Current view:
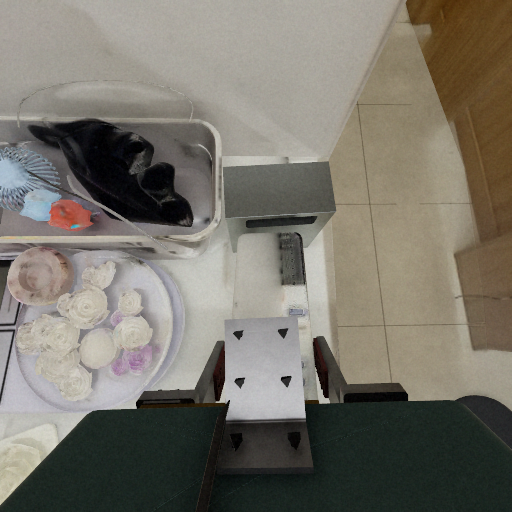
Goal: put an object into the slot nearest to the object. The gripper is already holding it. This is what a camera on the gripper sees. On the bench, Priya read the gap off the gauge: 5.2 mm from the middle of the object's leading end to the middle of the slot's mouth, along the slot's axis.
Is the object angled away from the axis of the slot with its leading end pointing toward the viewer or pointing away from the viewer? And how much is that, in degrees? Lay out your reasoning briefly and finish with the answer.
If it were straight, the object would be seen about 73° from end-on
It's seen about 54° from end-on
Its back end leans 73 - 54 = 19° toward the viewer, so its leading end points away from the viewer
=> 19 deg away
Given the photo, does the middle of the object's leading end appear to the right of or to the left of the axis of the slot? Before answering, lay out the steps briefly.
Leading end at (269, 236), slot at (281, 222)
Gap along the axis ≈ 5.2 mm
Pushed straight in, it lands at (269, 231)
Its miss has a component of 12.5 px to the left
Scale that way ≈ 1.21 px/mm
Offset = 12.5 / 1.21 = 10.3 mm
=> Left
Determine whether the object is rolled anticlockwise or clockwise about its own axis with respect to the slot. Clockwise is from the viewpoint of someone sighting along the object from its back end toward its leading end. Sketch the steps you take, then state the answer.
Across its leading end, its midline runs from (242, 237) to (297, 235)
Matched to the slot, that would run from (242, 236) to (297, 237)
So it's rolled about 6° anticlockwise
=> Anticlockwise
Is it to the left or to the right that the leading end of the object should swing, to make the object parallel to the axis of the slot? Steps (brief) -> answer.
Leading end at (269, 236)
50 mm back along its center line: (270, 290)
If it were straight, that would be at (275, 295)
The difference has a component of 3.5 px to the left
At about 1.26 px/mm, that's 3.5 / 1.26 = 2.8 mm
Its back end leans asin(2.8 / 50) = 3° that way, so its leading end points to the right
=> Left
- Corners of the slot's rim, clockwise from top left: (245, 220), (318, 215), (313, 223), (245, 228)
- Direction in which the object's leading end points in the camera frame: [0.01, -0.85, 0.53]
